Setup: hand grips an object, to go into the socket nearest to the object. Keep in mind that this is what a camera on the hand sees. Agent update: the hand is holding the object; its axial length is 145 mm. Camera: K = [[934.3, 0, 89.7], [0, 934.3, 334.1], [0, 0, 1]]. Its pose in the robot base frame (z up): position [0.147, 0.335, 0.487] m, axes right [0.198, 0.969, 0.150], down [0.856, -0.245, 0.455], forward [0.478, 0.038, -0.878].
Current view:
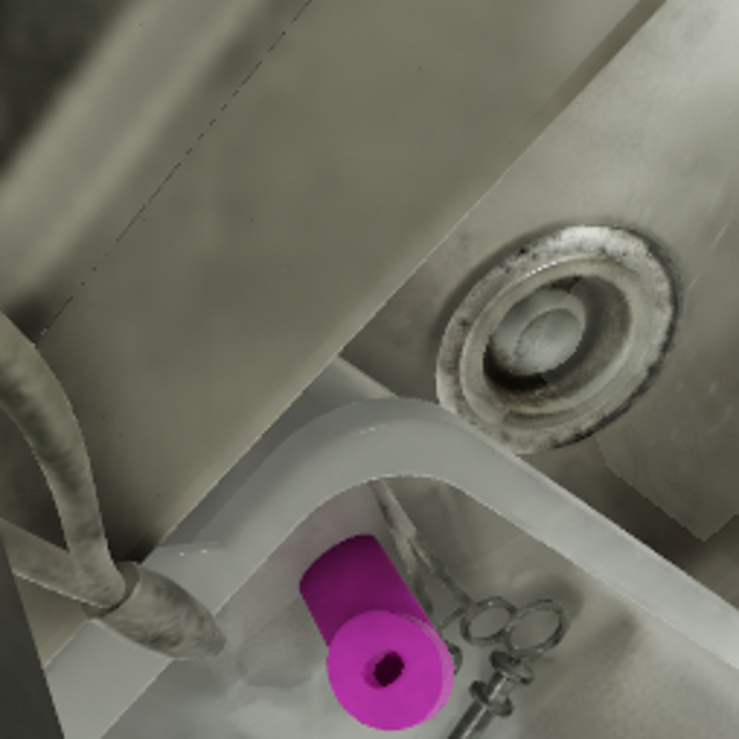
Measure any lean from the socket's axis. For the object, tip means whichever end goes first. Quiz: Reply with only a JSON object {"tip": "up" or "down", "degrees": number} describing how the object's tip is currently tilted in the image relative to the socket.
{"tip": "down", "degrees": 14}
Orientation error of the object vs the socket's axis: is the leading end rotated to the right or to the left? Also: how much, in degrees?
Right, 7°
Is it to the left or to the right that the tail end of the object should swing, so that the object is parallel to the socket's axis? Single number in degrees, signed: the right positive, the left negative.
7
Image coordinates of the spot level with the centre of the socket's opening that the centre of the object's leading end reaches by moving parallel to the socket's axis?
[379, 649]
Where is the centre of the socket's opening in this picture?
[382, 669]
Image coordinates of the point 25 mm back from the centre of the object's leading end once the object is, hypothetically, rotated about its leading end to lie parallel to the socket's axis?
[155, 644]
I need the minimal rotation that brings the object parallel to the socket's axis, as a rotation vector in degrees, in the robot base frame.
[-8, 14, 1]
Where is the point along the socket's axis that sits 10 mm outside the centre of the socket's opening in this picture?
[375, 669]
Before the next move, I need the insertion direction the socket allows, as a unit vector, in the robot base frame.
[0.73, 0.43, -0.52]
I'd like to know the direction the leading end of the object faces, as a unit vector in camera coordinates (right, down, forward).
[0.58, 0.49, 0.65]
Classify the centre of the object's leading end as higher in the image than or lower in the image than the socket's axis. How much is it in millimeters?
Higher, 6 mm
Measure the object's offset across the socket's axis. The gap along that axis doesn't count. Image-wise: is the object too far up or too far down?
Too far up
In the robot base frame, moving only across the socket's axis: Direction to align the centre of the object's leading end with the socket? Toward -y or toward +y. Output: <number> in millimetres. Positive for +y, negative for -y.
-1
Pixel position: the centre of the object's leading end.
[211, 645]
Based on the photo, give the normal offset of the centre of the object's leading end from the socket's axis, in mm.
6 mm
